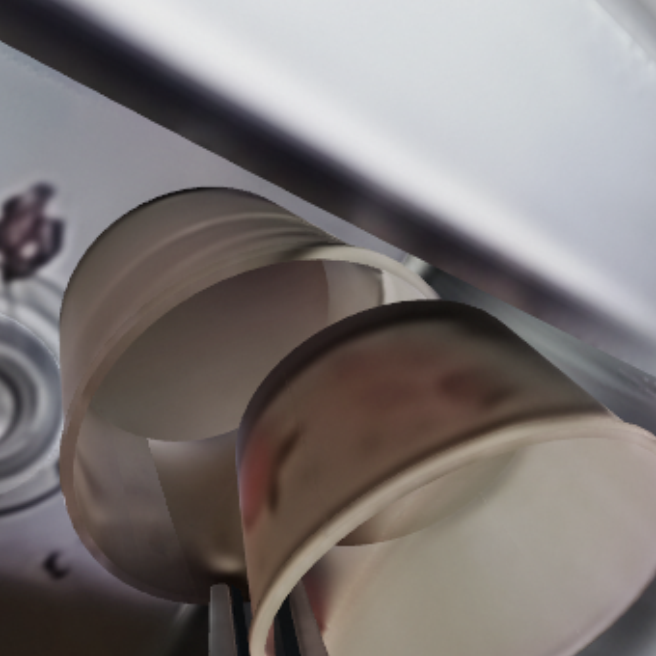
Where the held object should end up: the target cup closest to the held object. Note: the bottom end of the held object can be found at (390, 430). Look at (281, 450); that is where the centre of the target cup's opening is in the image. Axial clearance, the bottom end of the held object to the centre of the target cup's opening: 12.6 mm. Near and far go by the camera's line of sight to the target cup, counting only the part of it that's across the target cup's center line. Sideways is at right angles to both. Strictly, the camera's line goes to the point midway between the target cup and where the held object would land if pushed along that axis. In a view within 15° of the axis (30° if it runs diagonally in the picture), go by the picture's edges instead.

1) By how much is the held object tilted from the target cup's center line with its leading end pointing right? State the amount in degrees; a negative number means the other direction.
10

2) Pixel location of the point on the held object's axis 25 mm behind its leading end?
(422, 490)

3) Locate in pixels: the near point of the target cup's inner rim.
(168, 310)

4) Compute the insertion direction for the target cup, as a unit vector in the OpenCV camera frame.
[-0.52, -0.38, 0.77]

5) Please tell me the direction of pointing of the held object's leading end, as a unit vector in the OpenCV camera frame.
[-0.38, -0.46, 0.80]

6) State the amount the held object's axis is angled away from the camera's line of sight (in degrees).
48°

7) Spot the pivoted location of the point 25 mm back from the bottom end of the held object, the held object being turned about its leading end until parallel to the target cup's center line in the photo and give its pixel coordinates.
(435, 482)

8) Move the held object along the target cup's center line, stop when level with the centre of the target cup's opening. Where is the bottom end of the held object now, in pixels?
(369, 407)
